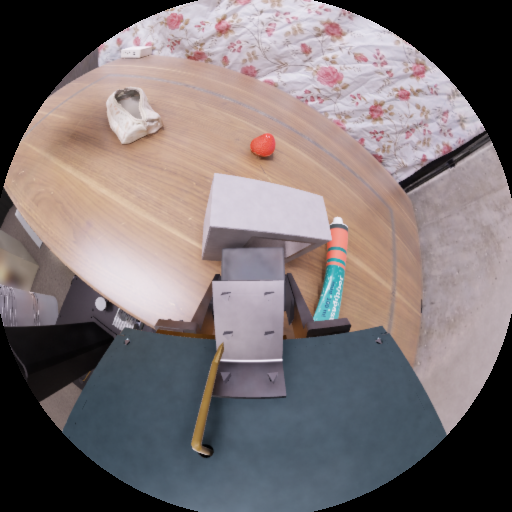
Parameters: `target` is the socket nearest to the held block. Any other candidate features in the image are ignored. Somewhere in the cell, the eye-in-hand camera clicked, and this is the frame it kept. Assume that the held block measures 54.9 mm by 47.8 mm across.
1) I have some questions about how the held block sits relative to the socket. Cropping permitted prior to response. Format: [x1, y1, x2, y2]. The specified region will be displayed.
[180, 190, 350, 360]
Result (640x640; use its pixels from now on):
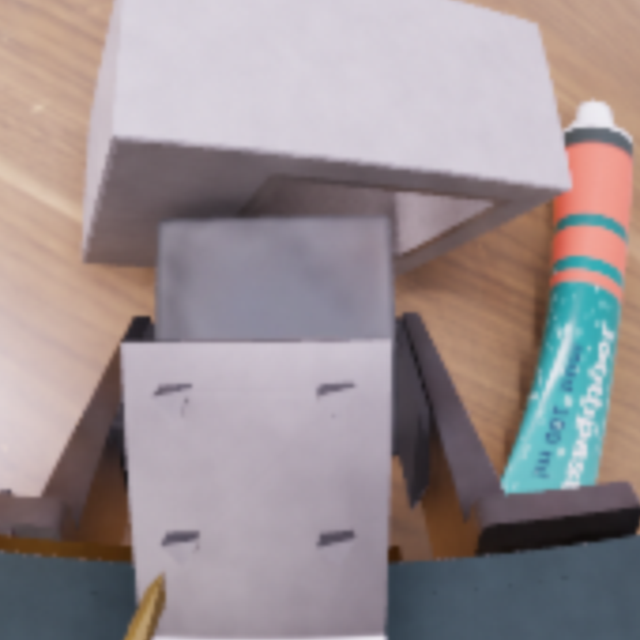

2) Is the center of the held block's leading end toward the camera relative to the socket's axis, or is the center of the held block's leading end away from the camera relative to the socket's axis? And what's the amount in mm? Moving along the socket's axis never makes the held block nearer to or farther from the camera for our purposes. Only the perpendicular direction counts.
Unclear from this view: somewhere between 2.0 mm toward and 12.0 mm away. A closer look or another angle would help.

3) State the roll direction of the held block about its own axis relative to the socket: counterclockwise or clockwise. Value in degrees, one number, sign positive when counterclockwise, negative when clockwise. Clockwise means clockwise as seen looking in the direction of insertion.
20.3

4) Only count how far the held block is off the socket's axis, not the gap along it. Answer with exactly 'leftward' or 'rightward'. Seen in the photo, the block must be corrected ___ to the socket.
rightward

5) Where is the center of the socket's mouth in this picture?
(353, 224)

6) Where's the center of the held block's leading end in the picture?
(275, 242)

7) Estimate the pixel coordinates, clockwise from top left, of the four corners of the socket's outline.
(283, 180), (496, 202), (401, 254), (223, 244)

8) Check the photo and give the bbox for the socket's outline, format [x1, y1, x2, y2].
[223, 180, 496, 254]

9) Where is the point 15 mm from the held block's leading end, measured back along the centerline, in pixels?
(276, 297)

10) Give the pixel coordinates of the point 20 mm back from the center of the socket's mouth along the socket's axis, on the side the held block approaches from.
(358, 299)

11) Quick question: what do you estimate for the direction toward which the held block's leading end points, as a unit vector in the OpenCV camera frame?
[-0.02, -0.97, 0.26]

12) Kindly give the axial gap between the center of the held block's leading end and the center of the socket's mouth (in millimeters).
2.7 mm

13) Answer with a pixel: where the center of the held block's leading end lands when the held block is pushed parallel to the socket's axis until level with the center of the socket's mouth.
(275, 232)

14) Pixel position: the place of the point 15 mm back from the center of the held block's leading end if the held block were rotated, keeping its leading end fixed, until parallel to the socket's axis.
(277, 297)
